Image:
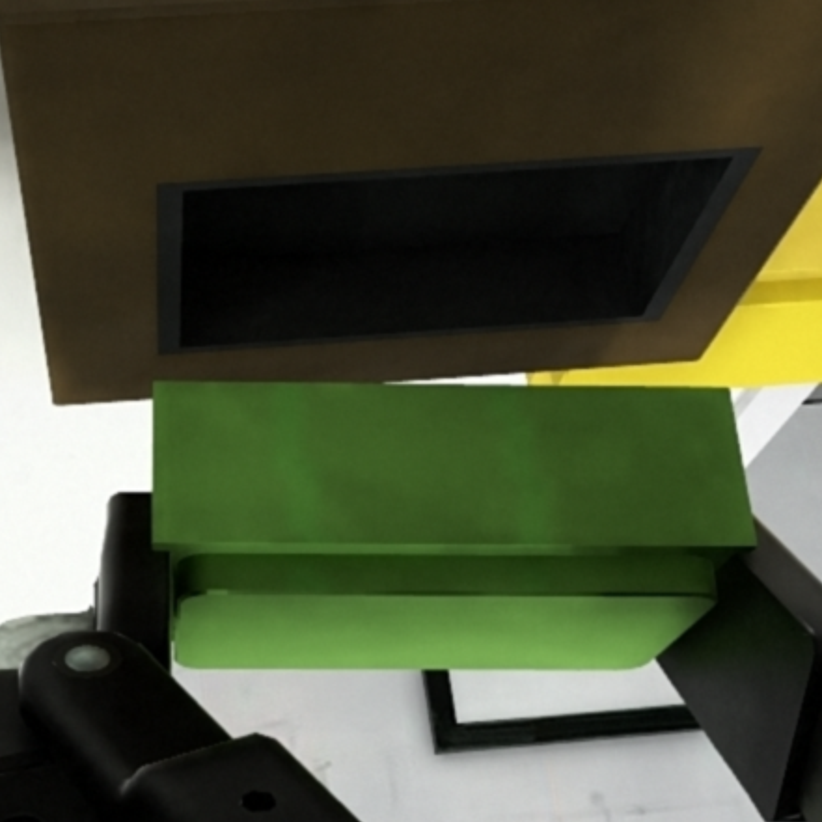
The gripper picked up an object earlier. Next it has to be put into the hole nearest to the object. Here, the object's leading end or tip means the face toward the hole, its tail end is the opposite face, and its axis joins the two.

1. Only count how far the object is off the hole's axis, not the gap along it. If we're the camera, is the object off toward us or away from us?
away from us
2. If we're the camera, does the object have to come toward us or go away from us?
toward us
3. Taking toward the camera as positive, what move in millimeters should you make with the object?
1.2 mm
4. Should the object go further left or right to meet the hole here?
right
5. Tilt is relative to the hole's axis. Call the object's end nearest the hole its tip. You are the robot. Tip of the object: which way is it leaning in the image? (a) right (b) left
a
